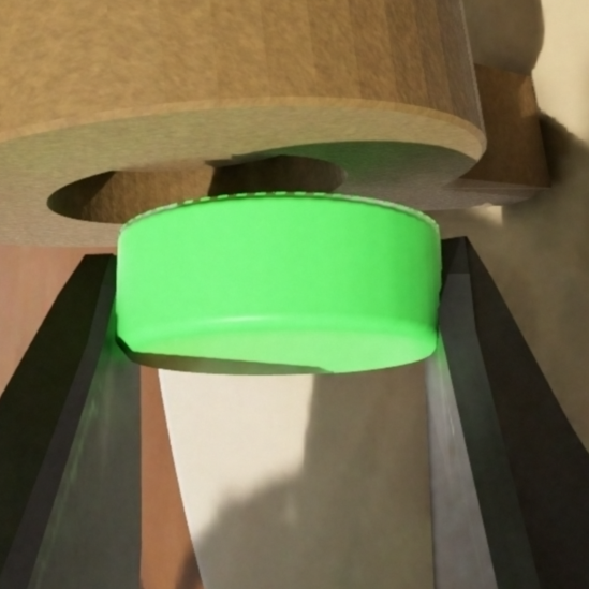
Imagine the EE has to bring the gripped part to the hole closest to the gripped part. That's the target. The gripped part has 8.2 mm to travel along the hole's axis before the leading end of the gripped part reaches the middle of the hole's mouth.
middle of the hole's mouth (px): x=200, y=193
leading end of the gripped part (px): x=280, y=240
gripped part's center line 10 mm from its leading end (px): x=281, y=337
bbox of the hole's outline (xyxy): [46, 154, 346, 224]
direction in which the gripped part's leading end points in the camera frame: [-0.02, -0.93, 0.37]
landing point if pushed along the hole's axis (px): x=272, y=164
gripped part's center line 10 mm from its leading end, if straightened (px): x=291, y=337
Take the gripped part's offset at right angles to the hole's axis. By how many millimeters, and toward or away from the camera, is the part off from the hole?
10.7 mm toward the camera.
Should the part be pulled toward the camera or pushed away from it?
pushed
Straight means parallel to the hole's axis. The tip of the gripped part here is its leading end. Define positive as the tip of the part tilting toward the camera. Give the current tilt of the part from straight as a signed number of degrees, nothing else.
-5
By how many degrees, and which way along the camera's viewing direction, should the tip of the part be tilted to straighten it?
5° toward the camera
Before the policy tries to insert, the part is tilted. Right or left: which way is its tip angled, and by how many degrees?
Right, 6 degrees
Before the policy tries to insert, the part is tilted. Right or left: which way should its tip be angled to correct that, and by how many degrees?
Left, 6 degrees
